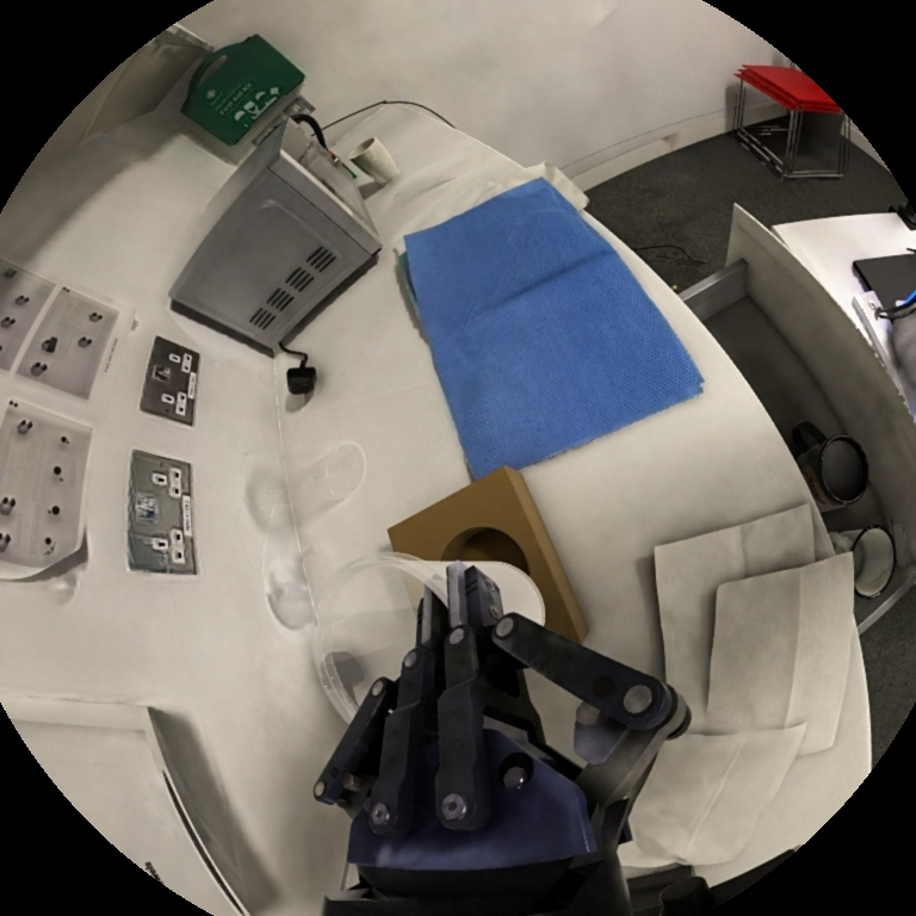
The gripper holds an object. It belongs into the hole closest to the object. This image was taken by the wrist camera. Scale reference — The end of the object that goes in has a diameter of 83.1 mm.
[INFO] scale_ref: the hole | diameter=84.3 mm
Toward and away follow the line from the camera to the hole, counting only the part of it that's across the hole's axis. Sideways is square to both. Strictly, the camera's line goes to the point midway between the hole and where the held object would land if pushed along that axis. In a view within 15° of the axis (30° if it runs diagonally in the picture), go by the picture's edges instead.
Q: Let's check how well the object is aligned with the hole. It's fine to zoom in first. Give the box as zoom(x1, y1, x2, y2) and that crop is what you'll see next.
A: zoom(360, 500, 720, 860)
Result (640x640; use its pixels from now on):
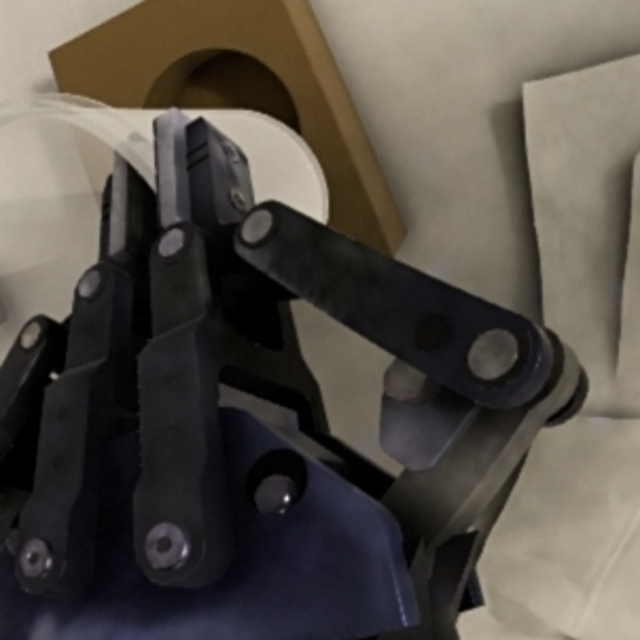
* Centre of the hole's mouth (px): (215, 135)
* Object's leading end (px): (237, 200)
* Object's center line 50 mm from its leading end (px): (183, 227)
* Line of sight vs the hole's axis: 25°
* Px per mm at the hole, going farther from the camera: 1.9
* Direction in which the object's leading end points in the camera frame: [0.47, 0.20, 0.86]
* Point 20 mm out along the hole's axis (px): (196, 139)
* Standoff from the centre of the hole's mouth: 27.9 mm
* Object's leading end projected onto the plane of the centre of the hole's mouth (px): (260, 189)

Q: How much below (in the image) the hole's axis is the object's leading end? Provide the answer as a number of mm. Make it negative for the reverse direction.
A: +31.6

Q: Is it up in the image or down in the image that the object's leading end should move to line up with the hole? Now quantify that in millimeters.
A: Up, 31.6 mm

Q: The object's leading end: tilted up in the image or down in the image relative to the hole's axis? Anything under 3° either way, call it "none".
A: none

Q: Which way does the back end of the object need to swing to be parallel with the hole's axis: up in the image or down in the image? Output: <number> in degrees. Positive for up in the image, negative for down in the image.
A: +1

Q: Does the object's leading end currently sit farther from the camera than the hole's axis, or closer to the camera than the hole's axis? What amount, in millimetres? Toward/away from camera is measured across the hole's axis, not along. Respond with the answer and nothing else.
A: Closer, 13.1 mm
